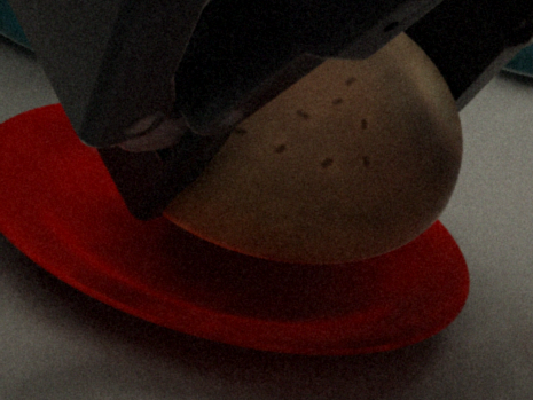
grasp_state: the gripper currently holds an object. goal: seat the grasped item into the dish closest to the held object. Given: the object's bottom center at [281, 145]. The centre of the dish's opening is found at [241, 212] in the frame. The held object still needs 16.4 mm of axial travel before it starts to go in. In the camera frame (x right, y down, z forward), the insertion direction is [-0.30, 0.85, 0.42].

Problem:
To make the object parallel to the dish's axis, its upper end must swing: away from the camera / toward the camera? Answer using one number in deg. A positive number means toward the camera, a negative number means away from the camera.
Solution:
-18
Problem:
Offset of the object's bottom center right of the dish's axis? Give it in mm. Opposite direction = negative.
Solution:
4
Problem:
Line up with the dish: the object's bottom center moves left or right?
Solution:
Left
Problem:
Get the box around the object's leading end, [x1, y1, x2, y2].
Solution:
[106, 37, 444, 269]
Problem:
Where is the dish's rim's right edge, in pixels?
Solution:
[447, 269]
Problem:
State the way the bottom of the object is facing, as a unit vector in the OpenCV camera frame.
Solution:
[-0.29, 0.67, 0.69]
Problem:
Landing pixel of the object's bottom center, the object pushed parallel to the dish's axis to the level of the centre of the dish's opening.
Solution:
[260, 218]
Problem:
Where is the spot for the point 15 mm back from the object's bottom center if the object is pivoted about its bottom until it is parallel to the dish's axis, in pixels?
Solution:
[301, 74]
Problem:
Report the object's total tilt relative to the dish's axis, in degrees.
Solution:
18°
